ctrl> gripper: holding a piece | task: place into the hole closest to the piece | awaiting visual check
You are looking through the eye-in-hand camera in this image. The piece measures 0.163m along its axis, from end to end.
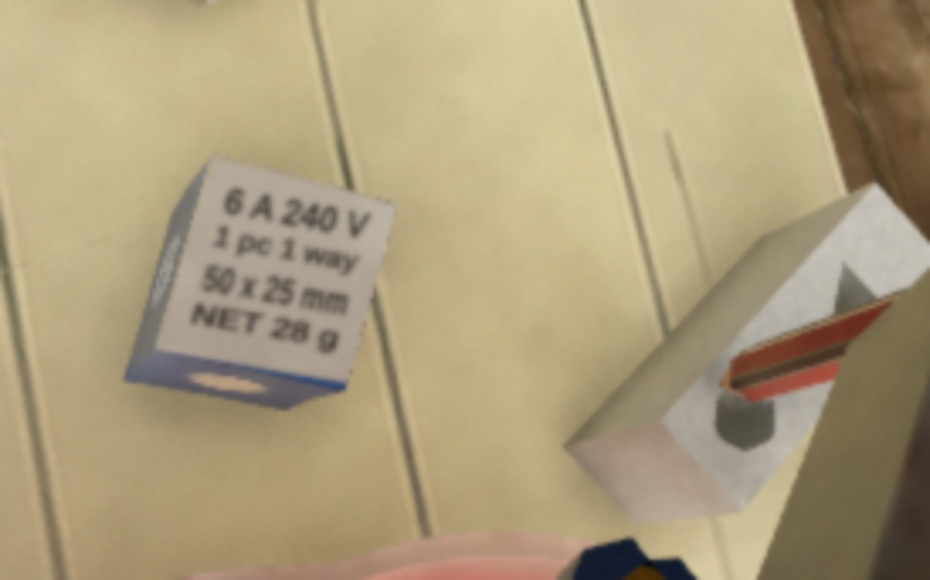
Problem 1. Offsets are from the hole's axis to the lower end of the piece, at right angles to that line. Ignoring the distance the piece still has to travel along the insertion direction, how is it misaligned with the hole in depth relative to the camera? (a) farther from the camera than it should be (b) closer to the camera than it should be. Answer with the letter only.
b
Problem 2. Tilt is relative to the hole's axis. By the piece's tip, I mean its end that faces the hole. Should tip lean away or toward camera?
toward
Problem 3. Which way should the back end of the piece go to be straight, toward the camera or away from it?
Away from the camera, by 4°.
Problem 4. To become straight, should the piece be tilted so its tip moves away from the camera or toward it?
It should be tilted so its tip moves toward the camera.
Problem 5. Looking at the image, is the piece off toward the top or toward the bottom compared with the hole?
It's off toward the top of the image.
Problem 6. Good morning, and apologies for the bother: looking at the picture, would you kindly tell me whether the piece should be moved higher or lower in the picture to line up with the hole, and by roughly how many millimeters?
Lower, by 5 mm
